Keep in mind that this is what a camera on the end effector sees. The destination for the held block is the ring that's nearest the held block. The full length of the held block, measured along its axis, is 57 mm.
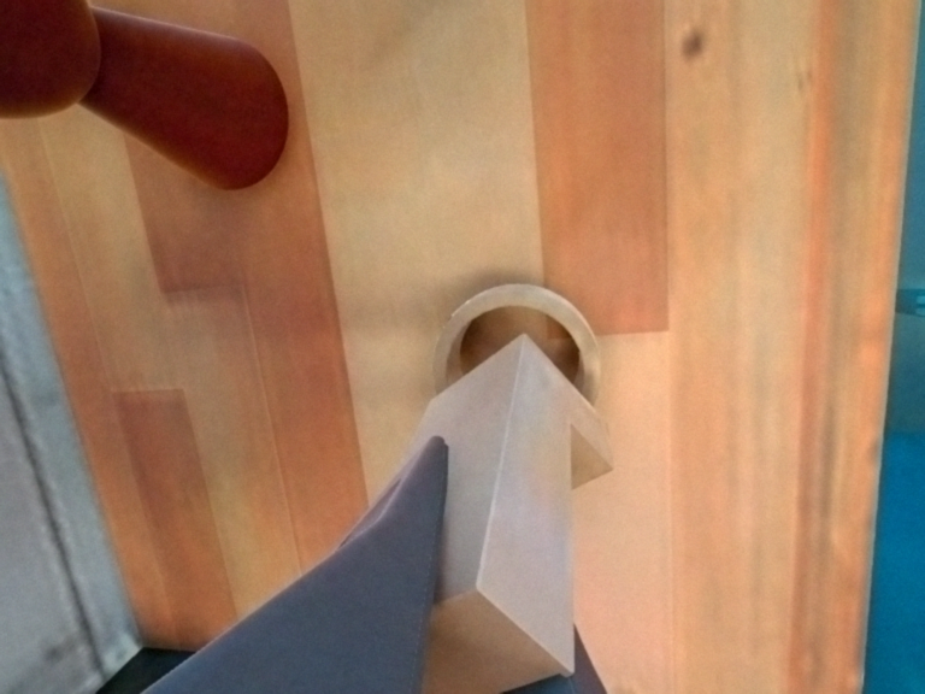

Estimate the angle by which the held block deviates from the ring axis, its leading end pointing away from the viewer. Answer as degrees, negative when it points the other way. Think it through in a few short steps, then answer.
If it were straight, the held block would be seen about 21° from end-on
It's seen about 36° from end-on
Its rear end leans 36 - 21 = 15° away from the viewer, so its leading end points toward the viewer
=> -15
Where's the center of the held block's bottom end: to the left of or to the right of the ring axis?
right
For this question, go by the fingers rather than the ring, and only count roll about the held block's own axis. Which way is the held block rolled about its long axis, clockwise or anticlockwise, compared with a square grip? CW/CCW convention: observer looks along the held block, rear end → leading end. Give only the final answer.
clockwise
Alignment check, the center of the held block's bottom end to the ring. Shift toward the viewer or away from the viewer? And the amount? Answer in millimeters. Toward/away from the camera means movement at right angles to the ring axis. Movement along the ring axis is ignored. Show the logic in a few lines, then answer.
Leading end at (515, 411), ring at (513, 374)
Gap along the axis ≈ 5.3 mm
Pushed straight on, it lands at (517, 404)
Its miss has a component of 28.0 px away from the viewer
Scale that way ≈ 3.96 px/mm
Offset = 28.0 / 3.96 = 7.1 mm
=> 7.1 mm toward
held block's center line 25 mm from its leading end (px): (502, 492)
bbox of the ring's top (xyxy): [432, 288, 601, 452]
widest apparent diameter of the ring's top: 172 px
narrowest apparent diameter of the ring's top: 162 px
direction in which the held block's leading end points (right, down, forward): [0.21, -0.45, 0.87]
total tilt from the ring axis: 15 degrees
